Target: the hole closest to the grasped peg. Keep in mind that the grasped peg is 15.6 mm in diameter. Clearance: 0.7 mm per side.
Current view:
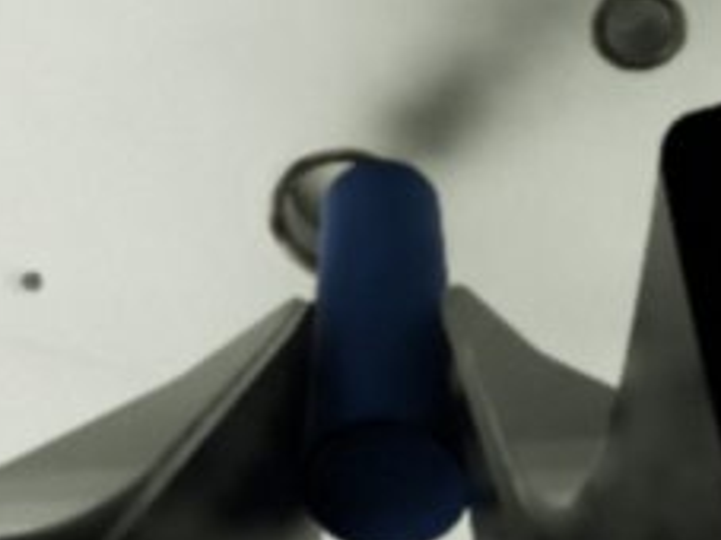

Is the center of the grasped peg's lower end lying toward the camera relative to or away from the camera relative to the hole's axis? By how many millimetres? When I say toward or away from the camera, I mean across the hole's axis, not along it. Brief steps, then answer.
Leading end at [381, 209], hole at [343, 215]
Gap along the axis ≈ 11.5 mm
Pushed straight in, it lands at [381, 168]
Its miss has a component of 48.9 px toward the camera
Scale that way ≈ 6.14 px/mm
Offset = 48.9 / 6.14 = 8.0 mm
Answer: Toward, 8.0 mm

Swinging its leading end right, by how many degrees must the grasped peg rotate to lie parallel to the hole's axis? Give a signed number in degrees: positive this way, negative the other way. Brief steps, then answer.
Leading end at [381, 209]
30 mm back along its center line: [383, 355]
If it were straight, that would be at [380, 353]
The difference has a component of 3.2 px right
At about 9.34 px/mm, that's 3.2 / 9.34 = 0.3 mm
Its back end leans asin(0.3 / 30) = 1° that way, so its leading end points left
Answer: 1

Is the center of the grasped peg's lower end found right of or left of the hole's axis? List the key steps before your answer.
Leading end at [381, 209], hole at [343, 215]
Gap along the axis ≈ 11.5 mm
Pushed straight in, it lands at [381, 168]
Its miss has a component of 35.8 px right
Scale that way ≈ 6.96 px/mm
Offset = 35.8 / 6.96 = 5.1 mm
Answer: Right
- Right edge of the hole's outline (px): [403, 218]
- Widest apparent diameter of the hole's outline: 119 px
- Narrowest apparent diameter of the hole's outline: 104 px
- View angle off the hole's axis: 31°
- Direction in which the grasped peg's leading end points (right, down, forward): [0.06, -0.34, 0.94]
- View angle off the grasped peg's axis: 31°
